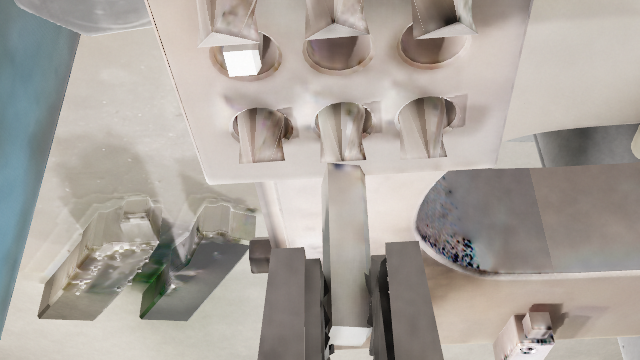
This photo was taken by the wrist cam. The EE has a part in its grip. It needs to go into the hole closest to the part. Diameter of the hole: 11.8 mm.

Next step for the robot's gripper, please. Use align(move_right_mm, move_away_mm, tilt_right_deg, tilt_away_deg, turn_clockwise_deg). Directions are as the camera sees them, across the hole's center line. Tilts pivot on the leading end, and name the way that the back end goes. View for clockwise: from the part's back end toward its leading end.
align(0.3, 0.1, 0, 0, 0)
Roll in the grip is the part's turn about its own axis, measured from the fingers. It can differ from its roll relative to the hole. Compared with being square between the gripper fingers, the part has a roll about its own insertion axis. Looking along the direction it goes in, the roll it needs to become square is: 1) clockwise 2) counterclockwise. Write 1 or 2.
2
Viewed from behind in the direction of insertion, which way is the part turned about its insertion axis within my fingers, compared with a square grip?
Clockwise
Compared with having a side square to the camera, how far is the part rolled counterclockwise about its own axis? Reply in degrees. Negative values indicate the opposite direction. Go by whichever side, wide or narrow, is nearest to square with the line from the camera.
-12
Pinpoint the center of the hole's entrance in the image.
[339, 50]
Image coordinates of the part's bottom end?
[343, 175]
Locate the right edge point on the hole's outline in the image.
[372, 48]
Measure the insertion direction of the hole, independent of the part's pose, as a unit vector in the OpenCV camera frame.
[-0.02, -0.81, 0.59]
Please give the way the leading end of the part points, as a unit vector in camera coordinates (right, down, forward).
[-0.02, -0.80, 0.59]
